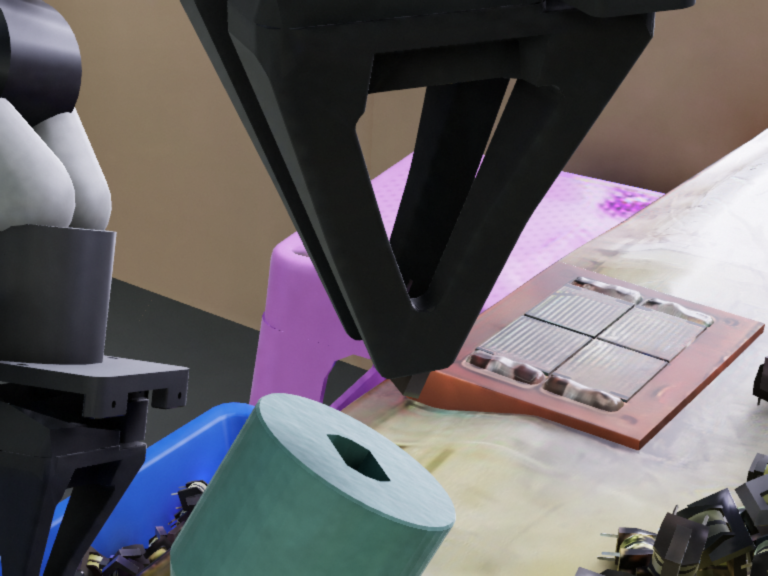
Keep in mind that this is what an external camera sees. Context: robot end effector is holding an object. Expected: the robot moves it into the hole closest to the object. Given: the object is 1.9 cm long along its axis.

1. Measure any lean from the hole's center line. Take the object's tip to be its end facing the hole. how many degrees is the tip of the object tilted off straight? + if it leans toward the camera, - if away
-4.4°
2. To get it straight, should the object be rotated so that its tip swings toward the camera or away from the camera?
Toward the camera
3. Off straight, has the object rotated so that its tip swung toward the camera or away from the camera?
Away from the camera
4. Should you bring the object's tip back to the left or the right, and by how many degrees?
The left, 7.0°
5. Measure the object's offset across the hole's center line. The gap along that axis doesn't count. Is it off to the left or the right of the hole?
left
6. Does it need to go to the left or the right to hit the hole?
right
